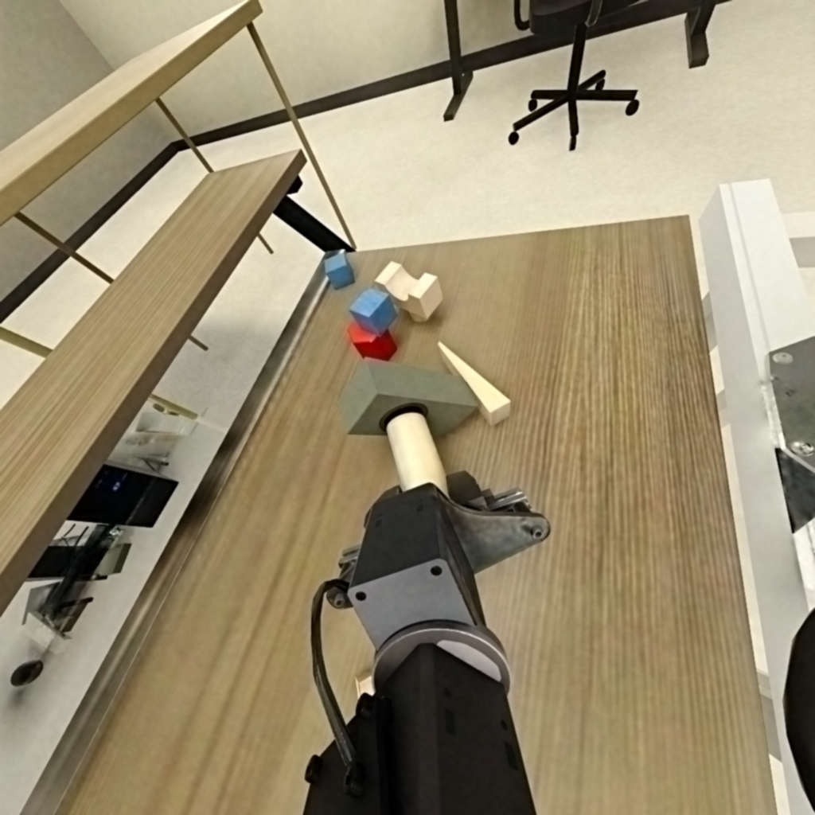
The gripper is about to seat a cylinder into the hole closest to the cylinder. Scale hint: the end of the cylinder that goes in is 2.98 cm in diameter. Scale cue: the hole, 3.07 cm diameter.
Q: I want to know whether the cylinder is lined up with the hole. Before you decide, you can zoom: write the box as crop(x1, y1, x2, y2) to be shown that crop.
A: crop(350, 380, 460, 490)
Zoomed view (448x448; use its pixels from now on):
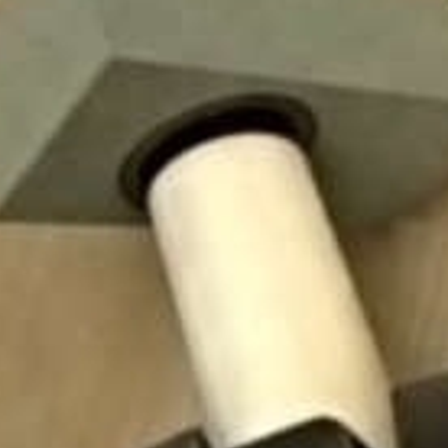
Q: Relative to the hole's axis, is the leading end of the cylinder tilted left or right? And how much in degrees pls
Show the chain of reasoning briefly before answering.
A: Leading end at [226, 178]
30 mm back along its center line: [273, 325]
If it were straight, that would be at [280, 325]
The difference has a component of 7.0 px left
At about 5.95 px/mm, that's 7.0 / 5.95 = 1.2 mm
Its tail end leans asin(1.2 / 30) = 2° that way, so its leading end points right
Answer: right, 2°
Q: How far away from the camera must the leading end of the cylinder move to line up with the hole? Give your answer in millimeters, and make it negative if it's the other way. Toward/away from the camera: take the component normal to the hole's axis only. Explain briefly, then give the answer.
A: Leading end at [226, 178], hole at [219, 157]
Gap along the axis ≈ 2.8 mm
Pushed straight in, it lands at [221, 166]
Its miss has a component of 8.6 px farther from the camera
Scale that way ≈ 2.65 px/mm
Offset = 8.6 / 2.65 = 3.2 mm
Answer: -3.2
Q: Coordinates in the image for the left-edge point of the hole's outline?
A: [139, 187]
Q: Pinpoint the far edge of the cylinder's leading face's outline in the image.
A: [240, 215]
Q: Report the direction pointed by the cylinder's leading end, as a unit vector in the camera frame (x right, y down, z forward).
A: [-0.26, -0.80, 0.54]
